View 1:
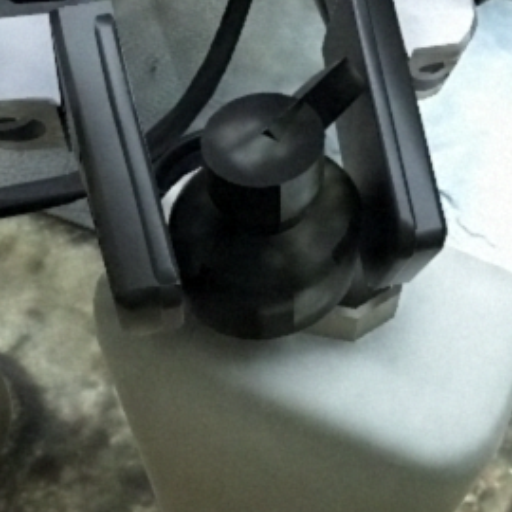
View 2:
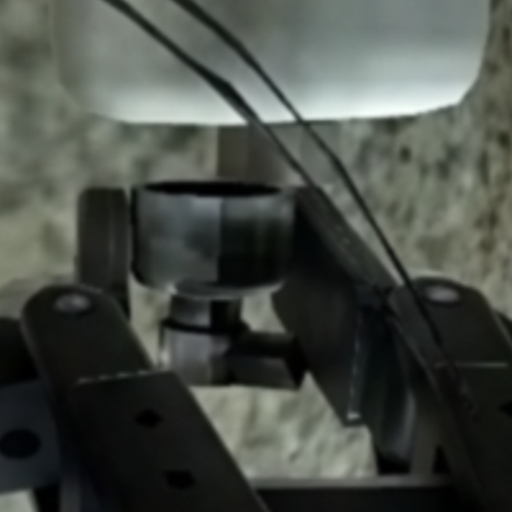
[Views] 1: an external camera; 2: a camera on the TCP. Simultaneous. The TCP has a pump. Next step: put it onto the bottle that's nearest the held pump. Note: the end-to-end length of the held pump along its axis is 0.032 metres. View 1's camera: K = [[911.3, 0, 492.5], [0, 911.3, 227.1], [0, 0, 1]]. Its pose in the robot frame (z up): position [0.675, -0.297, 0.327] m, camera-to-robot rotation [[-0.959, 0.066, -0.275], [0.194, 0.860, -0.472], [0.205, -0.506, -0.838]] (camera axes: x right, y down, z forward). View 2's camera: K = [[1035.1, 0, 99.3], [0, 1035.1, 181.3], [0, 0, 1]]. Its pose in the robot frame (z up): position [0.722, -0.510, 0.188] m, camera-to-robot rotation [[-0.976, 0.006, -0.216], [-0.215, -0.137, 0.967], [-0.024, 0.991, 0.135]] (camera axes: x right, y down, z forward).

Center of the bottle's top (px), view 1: [343, 257]
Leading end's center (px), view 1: [269, 264]
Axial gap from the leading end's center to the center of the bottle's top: 1.3 mm
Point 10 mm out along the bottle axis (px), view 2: [276, 240]
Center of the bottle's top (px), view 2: [279, 176]
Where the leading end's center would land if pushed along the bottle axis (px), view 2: [212, 176]
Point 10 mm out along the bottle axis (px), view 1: [348, 222]
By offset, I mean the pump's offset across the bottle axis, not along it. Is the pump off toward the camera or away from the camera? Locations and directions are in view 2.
toward the camera
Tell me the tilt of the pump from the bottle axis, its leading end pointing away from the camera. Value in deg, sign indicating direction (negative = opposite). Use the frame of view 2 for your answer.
0
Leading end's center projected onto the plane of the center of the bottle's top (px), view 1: [269, 268]
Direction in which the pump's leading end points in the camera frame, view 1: [-0.19, 0.50, 0.84]
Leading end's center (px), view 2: [212, 185]
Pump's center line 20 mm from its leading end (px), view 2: [205, 310]
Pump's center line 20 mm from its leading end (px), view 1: [266, 187]
